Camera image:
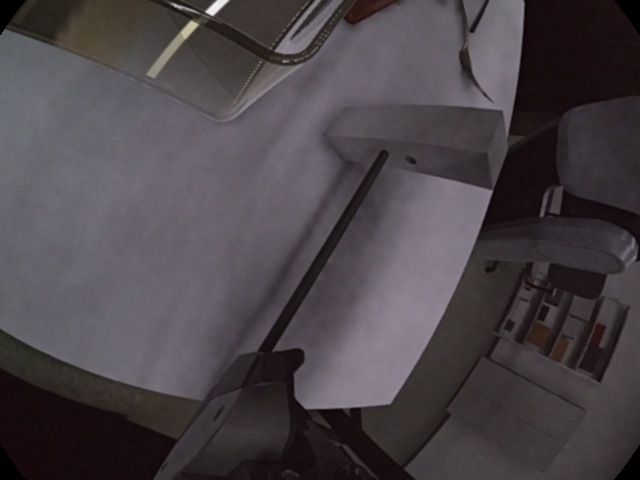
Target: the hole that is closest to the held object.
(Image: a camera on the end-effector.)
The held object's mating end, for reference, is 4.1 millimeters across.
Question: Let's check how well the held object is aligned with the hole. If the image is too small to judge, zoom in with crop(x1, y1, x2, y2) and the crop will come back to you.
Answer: crop(310, 80, 440, 210)
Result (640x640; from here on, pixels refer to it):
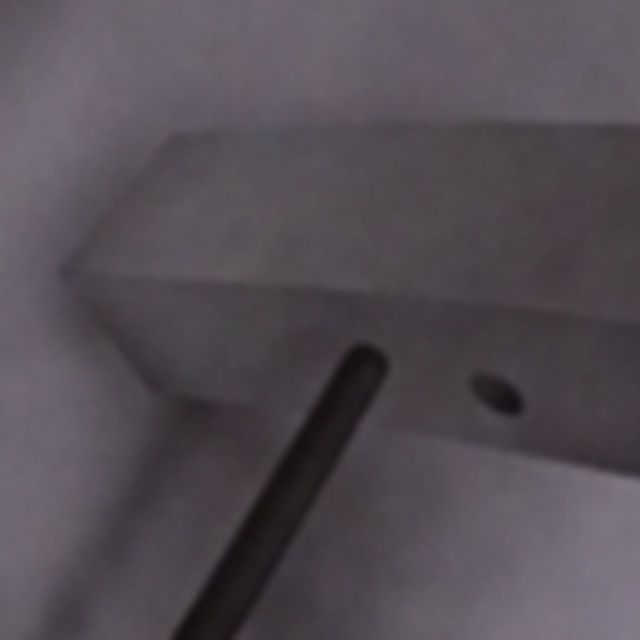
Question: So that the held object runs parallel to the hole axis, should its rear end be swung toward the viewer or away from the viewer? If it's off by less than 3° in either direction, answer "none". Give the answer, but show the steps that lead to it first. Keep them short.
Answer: If it were straight, the held object would be seen about 60° from end-on
It's seen about 60° from end-on
Its rear end leans 60 - 60 = 0°
Answer: none
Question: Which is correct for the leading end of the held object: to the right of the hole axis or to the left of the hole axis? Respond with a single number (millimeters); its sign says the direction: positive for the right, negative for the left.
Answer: -10.7
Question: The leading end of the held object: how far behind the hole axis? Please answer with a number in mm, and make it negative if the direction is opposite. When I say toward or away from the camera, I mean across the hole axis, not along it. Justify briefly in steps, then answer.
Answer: Leading end at (373, 351), hole at (497, 395)
Gap along the axis ≈ 6.6 mm
Pushed straight in, it lands at (410, 297)
Its miss has a component of 33.4 px toward the viewer
Scale that way ≈ 6.13 px/mm
Offset = 33.4 / 6.13 = 5.4 mm
Answer: -5.4
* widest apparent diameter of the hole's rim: 62 px
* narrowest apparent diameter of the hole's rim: 31 px
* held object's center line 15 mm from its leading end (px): (288, 494)
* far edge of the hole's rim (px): (487, 407)
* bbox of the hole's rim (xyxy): [470, 373, 524, 416]
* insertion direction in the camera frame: [0.57, -0.82, 0.11]
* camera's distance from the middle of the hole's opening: 11.6 cm
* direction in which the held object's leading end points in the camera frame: [0.52, -0.85, 0.11]
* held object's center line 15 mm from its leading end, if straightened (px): (279, 488)
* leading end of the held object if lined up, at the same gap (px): (463, 449)
